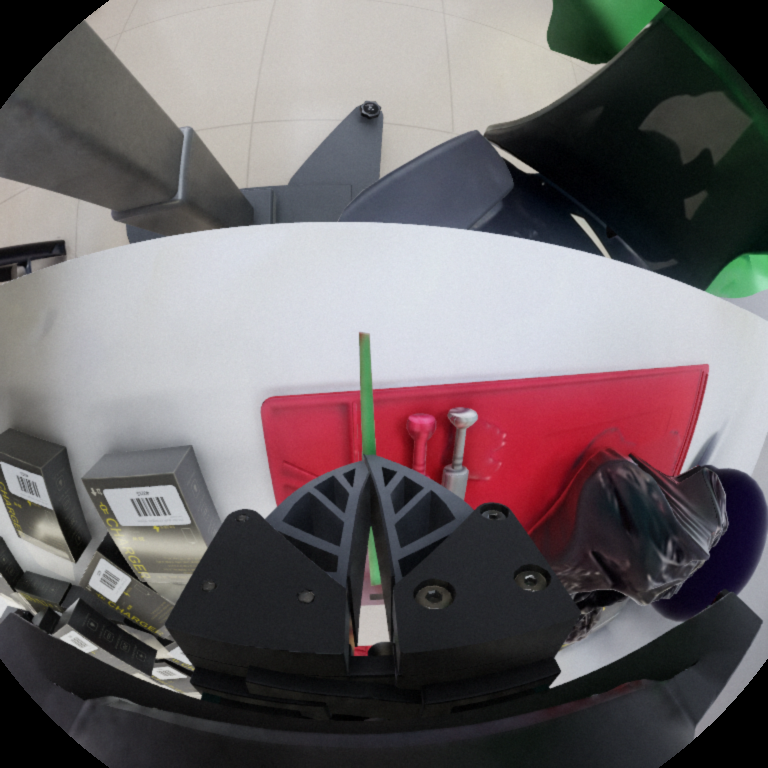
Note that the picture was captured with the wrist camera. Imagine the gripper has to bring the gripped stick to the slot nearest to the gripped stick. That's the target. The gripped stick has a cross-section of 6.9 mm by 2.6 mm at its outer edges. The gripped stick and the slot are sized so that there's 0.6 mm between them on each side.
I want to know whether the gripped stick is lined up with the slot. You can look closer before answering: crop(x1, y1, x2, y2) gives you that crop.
crop(320, 520, 420, 620)
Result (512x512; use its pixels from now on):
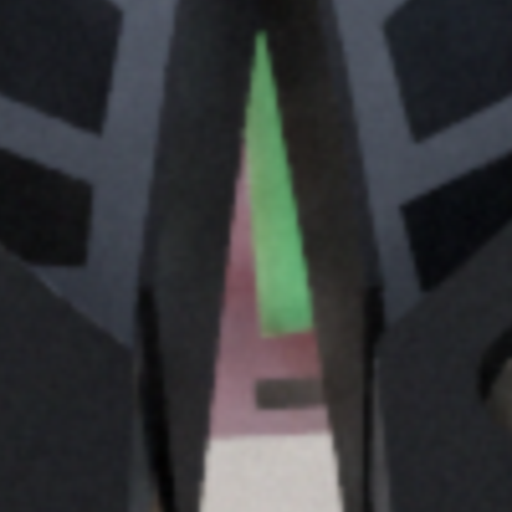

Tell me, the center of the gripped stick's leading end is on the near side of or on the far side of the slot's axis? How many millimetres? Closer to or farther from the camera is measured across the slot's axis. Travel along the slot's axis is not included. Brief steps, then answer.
Leading end at (291, 330), slot at (295, 393)
Gap along the axis ≈ 2.6 mm
Pushed straight in, it lands at (292, 345)
Its miss has a component of 48.2 px to the far side
Scale that way ≈ 7.71 px/mm
Offset = 48.2 / 7.71 = 6.3 mm
Answer: far side, 6.3 mm

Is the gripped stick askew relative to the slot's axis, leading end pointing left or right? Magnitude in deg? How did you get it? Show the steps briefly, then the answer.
Leading end at (291, 330)
30 mm back along its center line: (278, 138)
If it were straight, that would be at (277, 129)
The difference has a component of 0.5 px right
At about 11.47 px/mm, that's 0.5 / 11.47 = 0.0 mm
Its back end leans asin(0.0 / 30) = 0° that way
Answer: 0 deg

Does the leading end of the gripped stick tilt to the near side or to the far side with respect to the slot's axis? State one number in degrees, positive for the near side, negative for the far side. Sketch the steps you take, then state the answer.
If it were straight, the gripped stick would be seen about 37° from end-on
It's seen about 35° from end-on
Its back end leans 37 - 35 = 2° to the near side, so its leading end points to the far side
Answer: -2

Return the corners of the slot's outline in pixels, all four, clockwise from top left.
(252, 380), (336, 375), (339, 405), (254, 410)

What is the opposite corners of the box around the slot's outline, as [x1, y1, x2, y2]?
[252, 375, 339, 410]

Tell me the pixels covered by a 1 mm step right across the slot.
10.4

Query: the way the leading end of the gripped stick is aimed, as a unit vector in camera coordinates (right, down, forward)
[0.02, 0.94, 0.33]

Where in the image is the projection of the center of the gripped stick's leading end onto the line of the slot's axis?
(294, 378)
